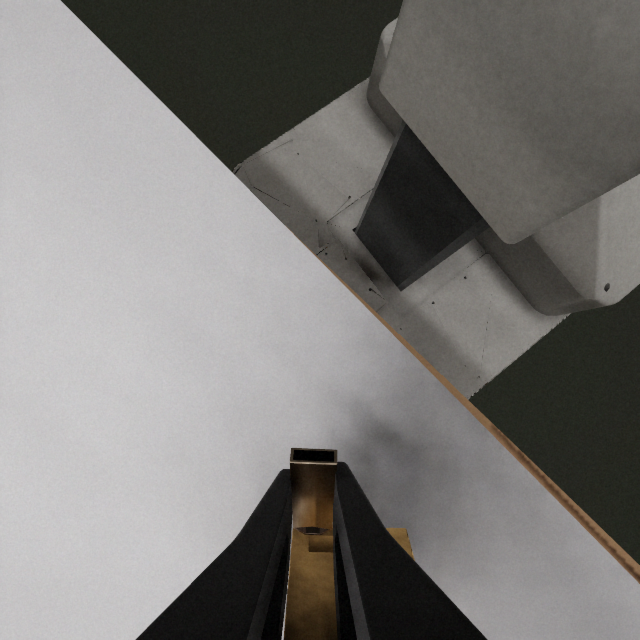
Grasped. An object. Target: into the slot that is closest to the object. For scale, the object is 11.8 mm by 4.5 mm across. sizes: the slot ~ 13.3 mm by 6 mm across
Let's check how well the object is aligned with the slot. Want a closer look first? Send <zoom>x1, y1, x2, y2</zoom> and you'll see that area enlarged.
<zoom>140, 400, 380, 640</zoom>
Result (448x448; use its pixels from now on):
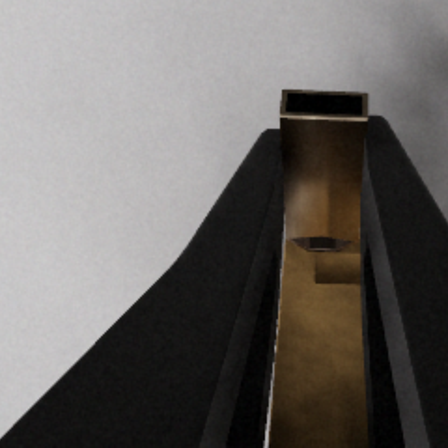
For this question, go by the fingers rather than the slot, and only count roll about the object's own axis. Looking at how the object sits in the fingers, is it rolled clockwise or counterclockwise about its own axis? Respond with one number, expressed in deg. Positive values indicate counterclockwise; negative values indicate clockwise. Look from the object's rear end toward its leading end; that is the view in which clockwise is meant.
-1
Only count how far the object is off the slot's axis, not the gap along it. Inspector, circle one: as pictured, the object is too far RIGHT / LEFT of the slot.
Left
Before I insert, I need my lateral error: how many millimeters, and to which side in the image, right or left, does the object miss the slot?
6 mm, left
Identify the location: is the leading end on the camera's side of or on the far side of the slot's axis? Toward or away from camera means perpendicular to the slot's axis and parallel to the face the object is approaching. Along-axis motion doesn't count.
Far side
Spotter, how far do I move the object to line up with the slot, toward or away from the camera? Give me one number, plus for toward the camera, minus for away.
+3 mm
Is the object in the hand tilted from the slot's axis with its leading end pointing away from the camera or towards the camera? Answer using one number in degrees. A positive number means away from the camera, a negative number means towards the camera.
19
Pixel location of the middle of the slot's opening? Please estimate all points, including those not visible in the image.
(355, 268)
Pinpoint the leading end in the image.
(322, 238)
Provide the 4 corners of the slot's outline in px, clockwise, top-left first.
(315, 252), (395, 254), (398, 285), (314, 283)
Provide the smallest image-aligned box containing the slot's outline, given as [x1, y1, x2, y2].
[314, 252, 398, 285]
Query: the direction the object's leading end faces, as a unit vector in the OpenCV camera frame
[-0.02, 0.81, 0.59]
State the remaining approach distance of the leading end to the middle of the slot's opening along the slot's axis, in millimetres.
2 mm
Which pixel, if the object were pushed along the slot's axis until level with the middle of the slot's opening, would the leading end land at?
(322, 250)
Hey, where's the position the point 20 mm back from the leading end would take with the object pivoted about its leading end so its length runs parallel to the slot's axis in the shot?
(325, 137)
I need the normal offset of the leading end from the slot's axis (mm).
6
